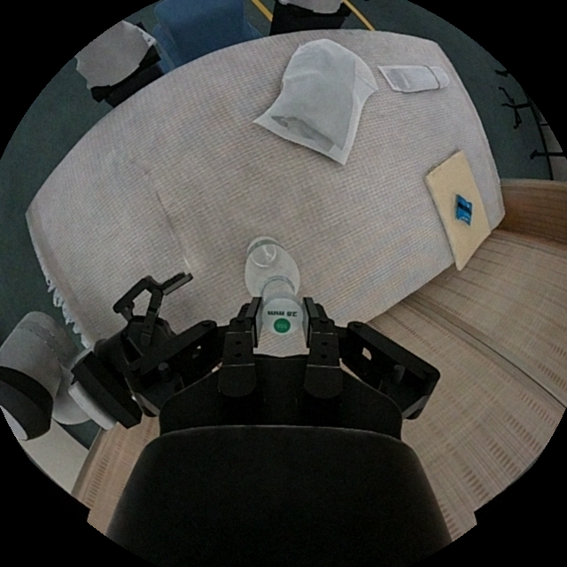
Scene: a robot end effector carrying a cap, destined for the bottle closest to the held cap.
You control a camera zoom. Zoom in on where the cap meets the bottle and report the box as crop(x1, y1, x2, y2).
crop(240, 260, 340, 360)
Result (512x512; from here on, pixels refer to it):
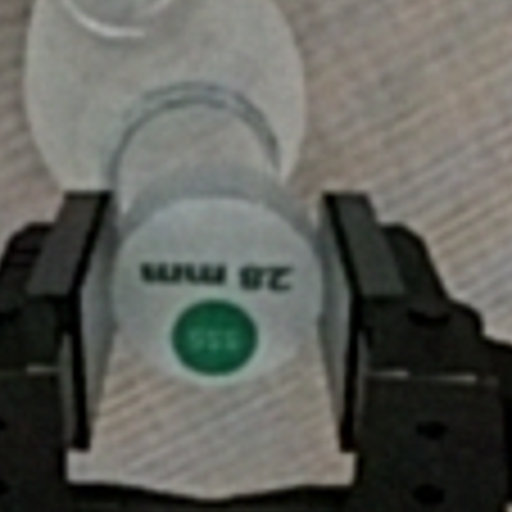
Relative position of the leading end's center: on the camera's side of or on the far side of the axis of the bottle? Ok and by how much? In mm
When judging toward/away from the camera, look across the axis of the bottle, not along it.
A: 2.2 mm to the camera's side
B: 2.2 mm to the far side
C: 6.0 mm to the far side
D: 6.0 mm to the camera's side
B
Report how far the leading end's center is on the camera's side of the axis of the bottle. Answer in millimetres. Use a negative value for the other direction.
-2.2
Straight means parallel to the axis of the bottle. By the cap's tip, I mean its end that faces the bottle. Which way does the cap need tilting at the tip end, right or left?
Left
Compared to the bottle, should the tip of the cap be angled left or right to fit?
Left.
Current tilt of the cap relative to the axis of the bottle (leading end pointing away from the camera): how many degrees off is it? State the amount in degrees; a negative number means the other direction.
3
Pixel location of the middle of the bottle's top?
(202, 204)
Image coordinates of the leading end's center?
(216, 256)
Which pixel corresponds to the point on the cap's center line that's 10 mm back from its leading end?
(216, 284)
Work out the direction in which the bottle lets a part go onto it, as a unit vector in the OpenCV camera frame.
[-0.15, -0.29, 0.95]
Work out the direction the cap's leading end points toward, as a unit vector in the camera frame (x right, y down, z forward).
[0.00, -0.28, 0.96]
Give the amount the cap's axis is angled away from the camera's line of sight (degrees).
23 deg
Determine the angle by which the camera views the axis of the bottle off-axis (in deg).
22 deg
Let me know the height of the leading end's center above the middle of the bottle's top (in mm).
15.8 mm
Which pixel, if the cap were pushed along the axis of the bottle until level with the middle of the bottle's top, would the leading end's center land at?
(202, 217)
